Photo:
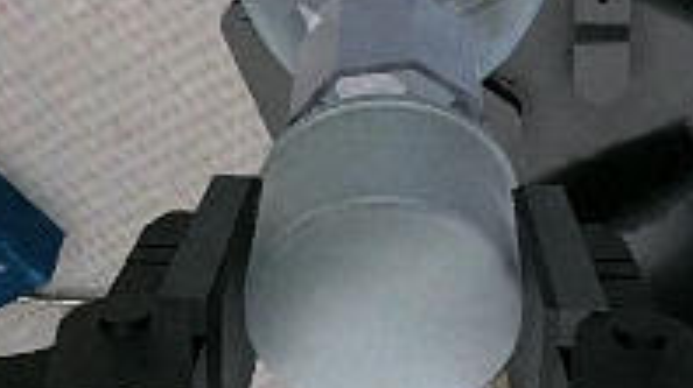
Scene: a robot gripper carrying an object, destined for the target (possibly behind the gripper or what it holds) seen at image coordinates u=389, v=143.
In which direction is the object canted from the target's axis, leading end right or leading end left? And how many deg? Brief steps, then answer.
Leading end at (387, 205)
20 mm back along its center line: (383, 309)
If it were straight, that would be at (385, 322)
The difference has a component of 1.7 px left
At about 8.74 px/mm, that's 1.7 / 8.74 = 0.2 mm
Its tail end leans asin(0.2 / 20) = 1° that way, so its leading end points right
Answer: 1° right

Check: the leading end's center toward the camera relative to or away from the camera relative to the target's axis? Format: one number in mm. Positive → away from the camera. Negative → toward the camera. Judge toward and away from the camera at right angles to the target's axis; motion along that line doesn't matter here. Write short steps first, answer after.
Leading end at (387, 205), target at (389, 143)
Gap along the axis ≈ 7.2 mm
Pushed straight on, it lands at (388, 169)
Its miss has a component of 26.0 px away from the camera
Scale that way ≈ 5.84 px/mm
Offset = 26.0 / 5.84 = 4.5 mm
Answer: 4.5

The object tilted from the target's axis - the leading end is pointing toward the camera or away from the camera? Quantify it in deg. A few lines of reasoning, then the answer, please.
If it were straight, the object would be seen about 42° from end-on
It's seen about 36° from end-on
Its tail end leans 42 - 36 = 6° toward the camera, so its leading end points away from the camera
Answer: 6° away
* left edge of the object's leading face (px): (254, 202)
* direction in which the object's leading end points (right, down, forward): [-0.01, -0.44, 0.90]
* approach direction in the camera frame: [-0.01, -0.53, 0.85]
